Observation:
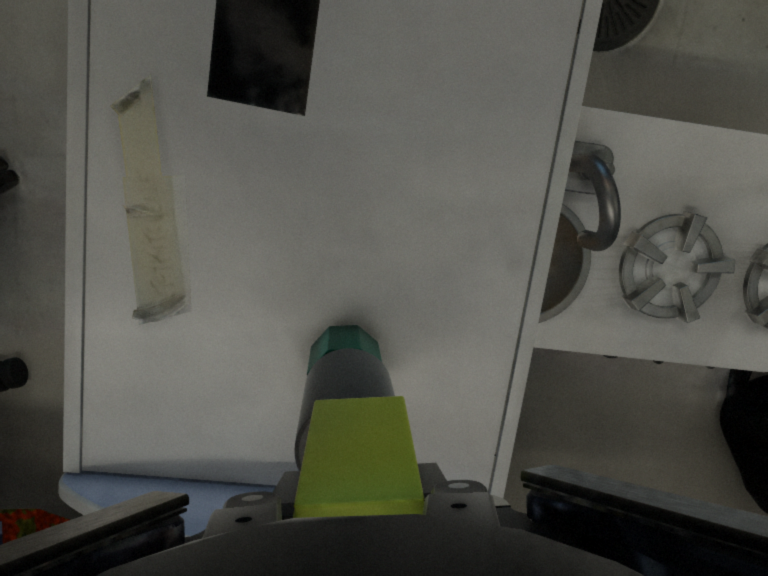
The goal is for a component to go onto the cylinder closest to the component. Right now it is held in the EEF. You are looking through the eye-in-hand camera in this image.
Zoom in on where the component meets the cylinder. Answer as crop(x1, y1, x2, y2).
crop(130, 130, 550, 550)
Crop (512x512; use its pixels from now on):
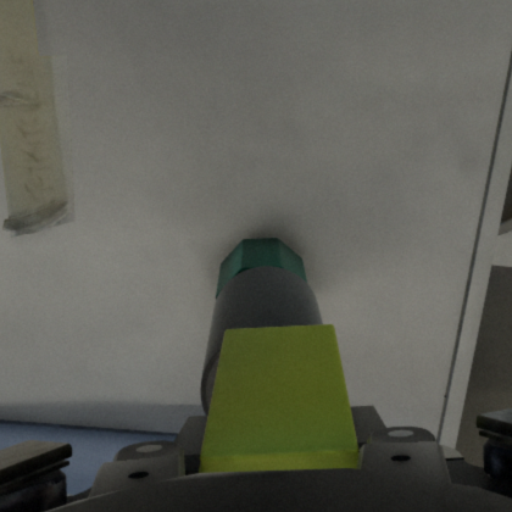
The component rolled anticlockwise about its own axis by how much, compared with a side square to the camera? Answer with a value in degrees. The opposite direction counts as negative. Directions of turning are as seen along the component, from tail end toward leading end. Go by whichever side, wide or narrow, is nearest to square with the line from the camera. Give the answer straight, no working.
2
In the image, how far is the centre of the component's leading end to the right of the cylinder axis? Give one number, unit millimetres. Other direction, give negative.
4.1
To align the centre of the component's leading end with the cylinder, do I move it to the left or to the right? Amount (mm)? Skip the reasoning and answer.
4.1 mm left
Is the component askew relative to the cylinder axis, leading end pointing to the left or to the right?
Right
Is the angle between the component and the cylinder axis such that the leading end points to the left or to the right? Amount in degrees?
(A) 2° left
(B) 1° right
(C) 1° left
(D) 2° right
D
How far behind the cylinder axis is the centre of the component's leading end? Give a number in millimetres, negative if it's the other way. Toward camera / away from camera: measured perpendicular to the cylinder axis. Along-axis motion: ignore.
-20.3
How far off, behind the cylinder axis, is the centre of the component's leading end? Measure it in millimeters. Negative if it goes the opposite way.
-20.3
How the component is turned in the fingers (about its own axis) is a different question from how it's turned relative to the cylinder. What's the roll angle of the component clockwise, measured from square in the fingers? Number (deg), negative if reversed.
0
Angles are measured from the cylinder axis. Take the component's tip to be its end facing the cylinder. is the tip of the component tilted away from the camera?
yes
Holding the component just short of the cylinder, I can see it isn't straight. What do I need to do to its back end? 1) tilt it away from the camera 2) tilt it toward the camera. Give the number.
1
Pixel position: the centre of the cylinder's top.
(268, 392)
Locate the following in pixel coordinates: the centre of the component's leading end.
(281, 376)
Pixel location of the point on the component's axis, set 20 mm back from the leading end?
(282, 414)
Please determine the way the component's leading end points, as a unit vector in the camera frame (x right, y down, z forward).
[-0.04, -0.20, 0.98]
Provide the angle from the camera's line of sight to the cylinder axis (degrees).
29
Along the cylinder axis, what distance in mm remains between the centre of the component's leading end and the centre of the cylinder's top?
28.6 mm
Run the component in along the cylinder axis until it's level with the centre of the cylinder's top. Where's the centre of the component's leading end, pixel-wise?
(278, 332)
